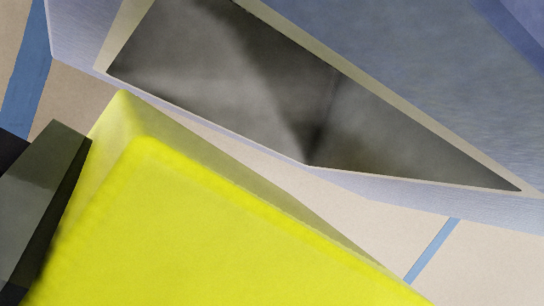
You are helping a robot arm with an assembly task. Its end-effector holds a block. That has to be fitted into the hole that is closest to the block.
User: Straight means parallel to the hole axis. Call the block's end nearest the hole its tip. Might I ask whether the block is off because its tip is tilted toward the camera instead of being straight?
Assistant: Yes

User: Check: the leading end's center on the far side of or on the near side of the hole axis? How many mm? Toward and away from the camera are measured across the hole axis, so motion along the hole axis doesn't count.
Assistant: 0 mm

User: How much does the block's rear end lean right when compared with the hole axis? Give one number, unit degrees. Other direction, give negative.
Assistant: -13.8

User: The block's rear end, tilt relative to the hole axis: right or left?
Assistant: left

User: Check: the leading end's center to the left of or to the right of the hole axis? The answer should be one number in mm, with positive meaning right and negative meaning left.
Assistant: 0

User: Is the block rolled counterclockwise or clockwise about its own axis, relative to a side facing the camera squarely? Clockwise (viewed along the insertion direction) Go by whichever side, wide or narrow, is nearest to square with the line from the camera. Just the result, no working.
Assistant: clockwise
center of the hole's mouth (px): (278,122)
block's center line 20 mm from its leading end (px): (190,276)
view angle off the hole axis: 76.9 deg
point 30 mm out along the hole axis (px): (218,290)
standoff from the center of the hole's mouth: 11 mm
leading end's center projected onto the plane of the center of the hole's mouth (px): (276,122)
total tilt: 15.5 deg
